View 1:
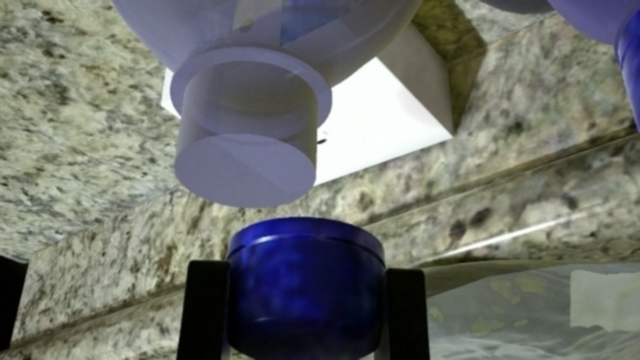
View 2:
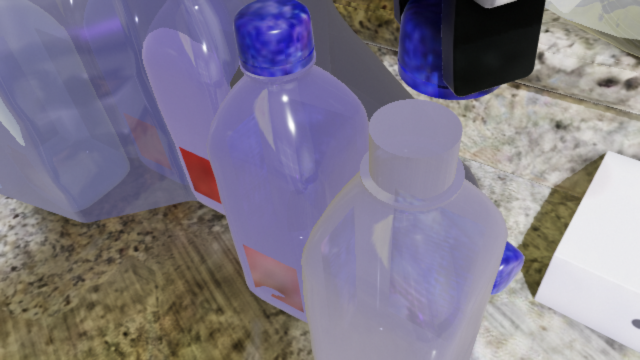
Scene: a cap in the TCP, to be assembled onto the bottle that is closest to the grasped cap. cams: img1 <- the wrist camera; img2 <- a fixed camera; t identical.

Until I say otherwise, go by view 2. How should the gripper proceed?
Shift the cap 8.1 mm left and 17.7 mm toward the camera. Then guide it straight on.
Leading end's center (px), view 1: (306, 252)
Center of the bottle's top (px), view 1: (245, 174)
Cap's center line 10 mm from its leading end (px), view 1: (304, 301)
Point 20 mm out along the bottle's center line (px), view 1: (238, 275)
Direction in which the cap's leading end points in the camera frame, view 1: [0.03, -0.86, 0.51]
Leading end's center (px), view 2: (450, 68)
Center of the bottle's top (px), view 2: (414, 126)
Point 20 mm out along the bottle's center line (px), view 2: (420, 63)
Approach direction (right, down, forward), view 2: [0.07, 0.71, 0.70]
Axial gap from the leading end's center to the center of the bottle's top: 8.2 mm
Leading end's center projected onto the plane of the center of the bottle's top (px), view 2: (447, 92)
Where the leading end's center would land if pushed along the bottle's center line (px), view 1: (307, 216)
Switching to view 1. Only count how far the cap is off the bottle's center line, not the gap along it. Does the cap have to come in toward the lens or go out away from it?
in
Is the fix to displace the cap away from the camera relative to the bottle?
No
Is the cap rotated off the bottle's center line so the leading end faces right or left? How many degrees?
Right, 1 degree
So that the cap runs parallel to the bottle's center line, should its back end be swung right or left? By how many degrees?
Right, 1 degree
